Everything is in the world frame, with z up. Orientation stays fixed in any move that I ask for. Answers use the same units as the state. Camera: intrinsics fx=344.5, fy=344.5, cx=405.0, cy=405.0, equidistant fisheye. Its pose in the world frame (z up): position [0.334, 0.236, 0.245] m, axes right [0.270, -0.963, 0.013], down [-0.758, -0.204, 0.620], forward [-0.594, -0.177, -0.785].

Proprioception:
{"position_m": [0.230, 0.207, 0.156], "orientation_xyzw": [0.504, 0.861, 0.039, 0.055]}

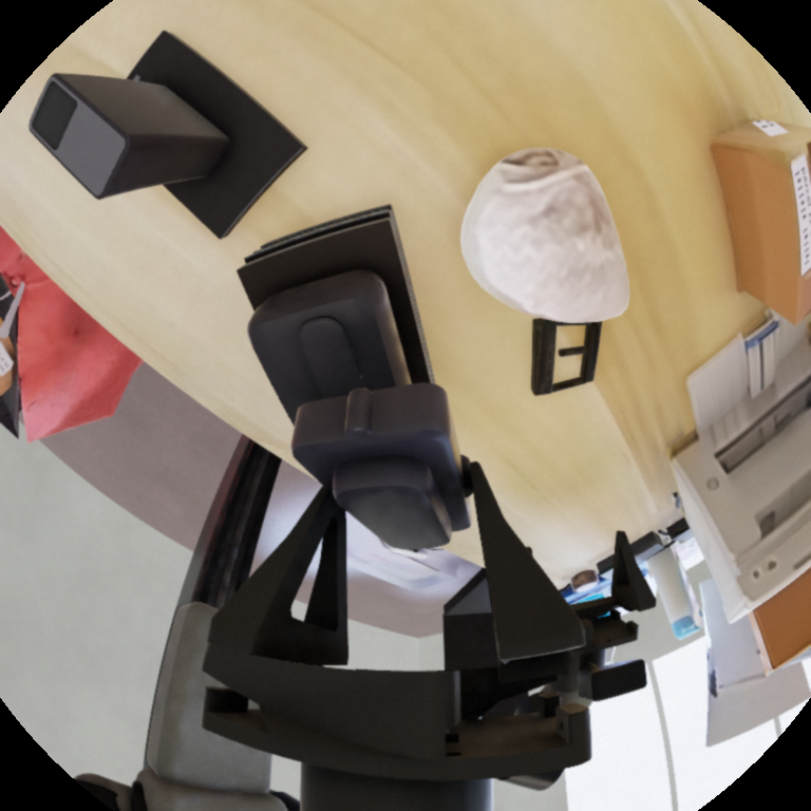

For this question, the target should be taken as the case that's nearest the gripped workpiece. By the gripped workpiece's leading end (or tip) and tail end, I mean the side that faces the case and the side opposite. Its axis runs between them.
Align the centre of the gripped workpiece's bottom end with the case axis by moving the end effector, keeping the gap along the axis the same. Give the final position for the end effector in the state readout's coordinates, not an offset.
[0.223, 0.233, 0.156]

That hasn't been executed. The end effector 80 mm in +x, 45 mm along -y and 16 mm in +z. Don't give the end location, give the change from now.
[0.080, -0.045, 0.016]
